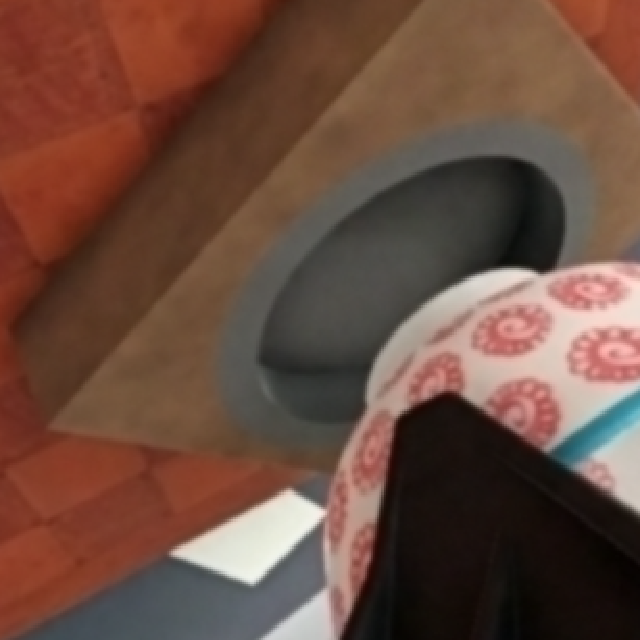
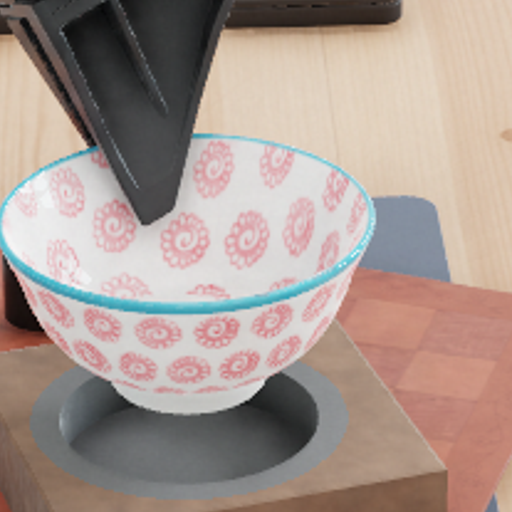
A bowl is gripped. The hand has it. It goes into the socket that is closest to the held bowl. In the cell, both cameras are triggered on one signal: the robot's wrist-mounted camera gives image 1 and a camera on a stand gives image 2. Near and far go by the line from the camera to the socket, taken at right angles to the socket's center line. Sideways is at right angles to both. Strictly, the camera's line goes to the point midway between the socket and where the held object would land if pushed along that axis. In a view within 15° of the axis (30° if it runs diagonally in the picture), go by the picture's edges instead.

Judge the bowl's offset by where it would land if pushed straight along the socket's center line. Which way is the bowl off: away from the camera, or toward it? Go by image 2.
toward
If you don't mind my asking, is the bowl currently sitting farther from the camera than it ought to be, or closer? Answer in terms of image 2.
closer
